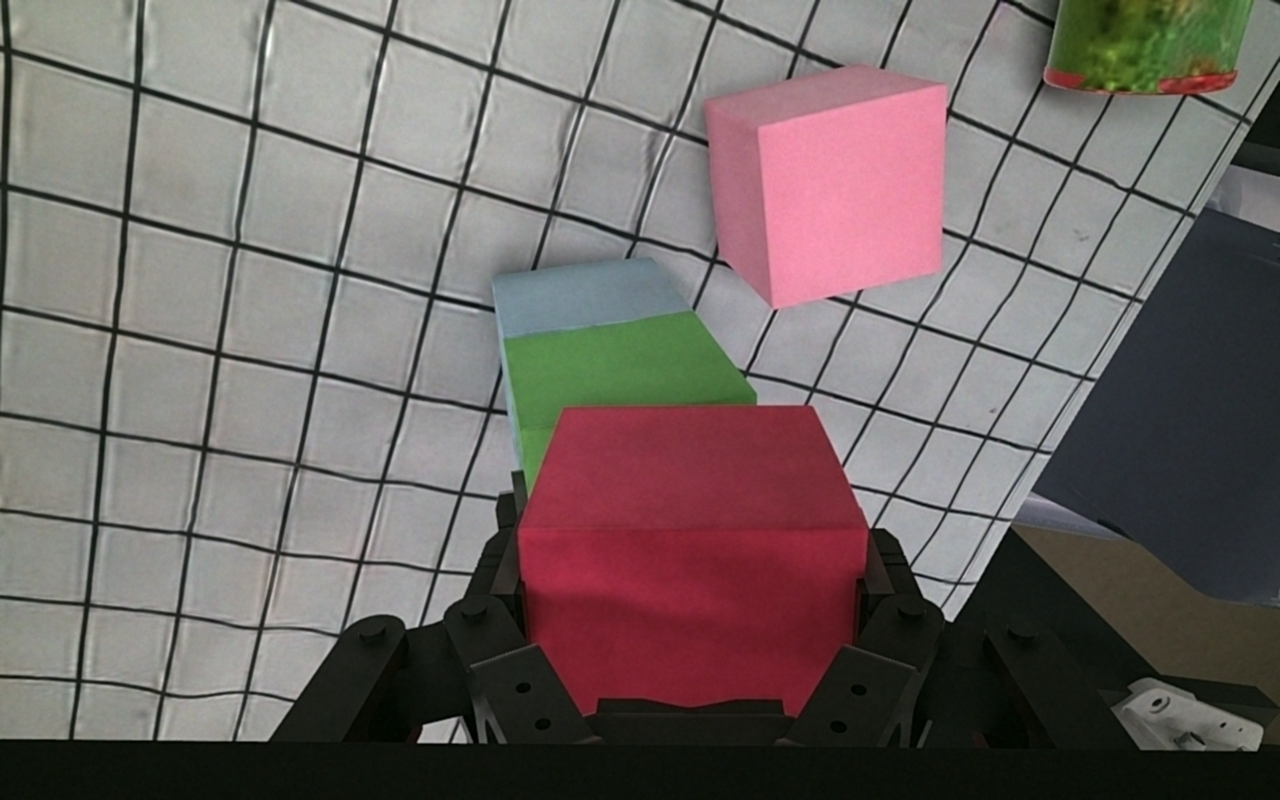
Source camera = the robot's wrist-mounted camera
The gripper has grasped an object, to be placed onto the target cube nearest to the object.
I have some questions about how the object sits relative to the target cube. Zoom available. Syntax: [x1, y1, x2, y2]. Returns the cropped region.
[490, 270, 1020, 800]
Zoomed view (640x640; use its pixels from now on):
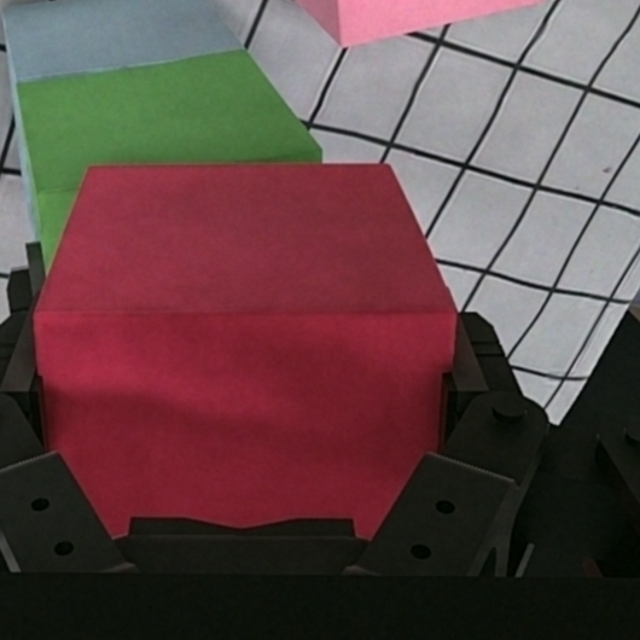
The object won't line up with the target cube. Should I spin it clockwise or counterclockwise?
Spin it 2° counterclockwise.
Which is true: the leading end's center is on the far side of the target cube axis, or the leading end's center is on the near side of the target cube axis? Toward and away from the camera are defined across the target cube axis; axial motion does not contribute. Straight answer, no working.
near side
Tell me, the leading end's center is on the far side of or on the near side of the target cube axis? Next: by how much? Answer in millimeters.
3.4 mm to the near side
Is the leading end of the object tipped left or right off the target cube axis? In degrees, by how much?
12° right
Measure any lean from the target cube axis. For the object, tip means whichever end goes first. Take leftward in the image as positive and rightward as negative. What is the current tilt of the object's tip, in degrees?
-12°
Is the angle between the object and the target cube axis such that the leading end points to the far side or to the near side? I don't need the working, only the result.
far side
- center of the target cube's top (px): [190, 286]
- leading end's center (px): [239, 298]
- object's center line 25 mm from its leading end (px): [239, 351]
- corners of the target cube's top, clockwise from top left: [35, 192], [325, 147], [320, 364], [66, 413]
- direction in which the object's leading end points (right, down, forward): [0.05, -0.34, 0.94]
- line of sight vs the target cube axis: 38°
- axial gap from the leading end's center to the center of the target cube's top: 16.4 mm
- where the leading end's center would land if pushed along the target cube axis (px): [222, 261]
